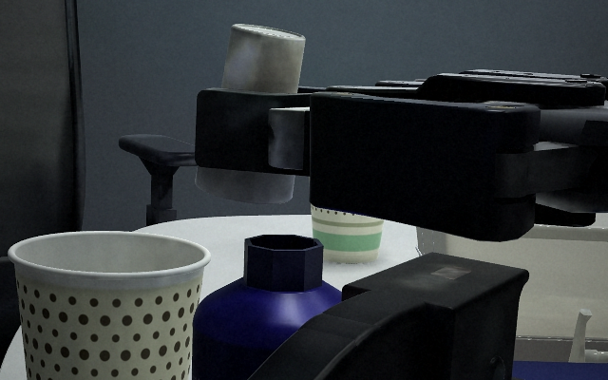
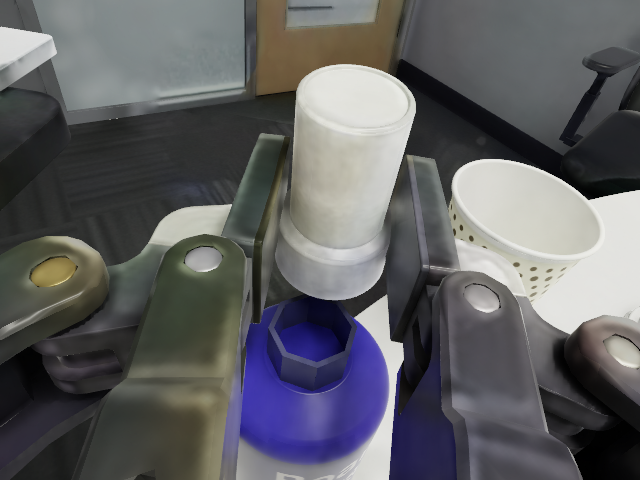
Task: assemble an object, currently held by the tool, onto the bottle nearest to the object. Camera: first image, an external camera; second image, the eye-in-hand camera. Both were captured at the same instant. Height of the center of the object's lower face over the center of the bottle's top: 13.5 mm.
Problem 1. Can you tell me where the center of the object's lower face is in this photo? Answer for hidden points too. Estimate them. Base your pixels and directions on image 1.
[243, 190]
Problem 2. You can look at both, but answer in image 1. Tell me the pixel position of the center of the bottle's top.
[283, 242]
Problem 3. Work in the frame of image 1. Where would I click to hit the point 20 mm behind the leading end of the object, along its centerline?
[253, 123]
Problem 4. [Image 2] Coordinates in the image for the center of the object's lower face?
[329, 253]
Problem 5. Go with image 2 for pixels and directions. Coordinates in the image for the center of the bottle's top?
[313, 327]
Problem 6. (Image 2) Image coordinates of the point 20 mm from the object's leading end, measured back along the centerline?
[339, 200]
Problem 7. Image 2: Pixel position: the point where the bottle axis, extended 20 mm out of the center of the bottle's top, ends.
[322, 275]
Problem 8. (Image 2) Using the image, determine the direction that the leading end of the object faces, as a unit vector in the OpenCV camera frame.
[-0.09, 0.62, 0.78]
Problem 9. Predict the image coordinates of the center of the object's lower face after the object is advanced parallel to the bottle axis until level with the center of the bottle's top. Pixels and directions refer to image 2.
[323, 286]
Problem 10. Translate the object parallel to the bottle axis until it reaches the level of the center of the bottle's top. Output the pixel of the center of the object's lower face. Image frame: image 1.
[242, 235]
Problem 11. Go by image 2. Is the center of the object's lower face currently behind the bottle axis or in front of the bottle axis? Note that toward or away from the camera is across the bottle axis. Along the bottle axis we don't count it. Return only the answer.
behind
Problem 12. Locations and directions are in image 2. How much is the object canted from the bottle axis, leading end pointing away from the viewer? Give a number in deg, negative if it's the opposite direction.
8
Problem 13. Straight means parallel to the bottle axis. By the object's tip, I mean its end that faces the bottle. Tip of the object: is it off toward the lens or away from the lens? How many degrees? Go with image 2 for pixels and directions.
Away from the lens, 8°
